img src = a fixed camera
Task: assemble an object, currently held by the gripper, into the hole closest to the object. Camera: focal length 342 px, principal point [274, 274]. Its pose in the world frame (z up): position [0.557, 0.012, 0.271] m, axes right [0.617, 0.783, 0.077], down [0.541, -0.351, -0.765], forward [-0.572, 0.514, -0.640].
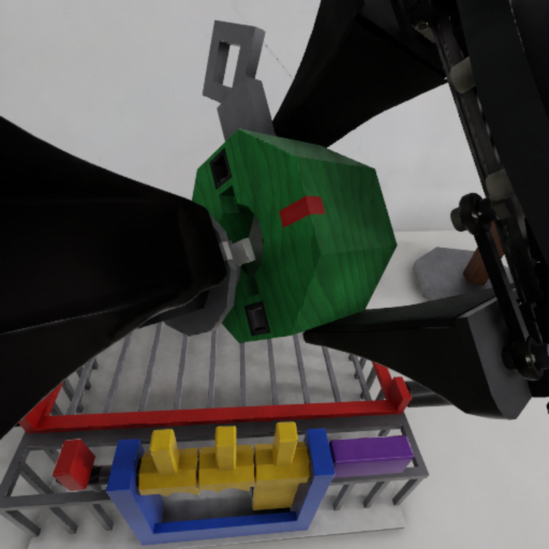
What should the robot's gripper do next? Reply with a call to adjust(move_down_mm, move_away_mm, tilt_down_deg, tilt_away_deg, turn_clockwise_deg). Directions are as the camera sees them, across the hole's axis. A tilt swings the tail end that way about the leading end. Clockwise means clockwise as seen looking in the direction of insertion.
adjust(-6.6, -6.9, -2, 12, 0)
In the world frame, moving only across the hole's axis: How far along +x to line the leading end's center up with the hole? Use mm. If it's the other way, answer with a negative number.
+2.1
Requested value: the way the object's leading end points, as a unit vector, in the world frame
[-0.19, 0.91, -0.36]
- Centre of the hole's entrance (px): [238, 242]
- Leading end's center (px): [217, 264]
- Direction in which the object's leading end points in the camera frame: [0.57, -0.15, 0.81]
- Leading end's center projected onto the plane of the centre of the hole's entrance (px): [228, 262]
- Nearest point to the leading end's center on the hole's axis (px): [226, 243]
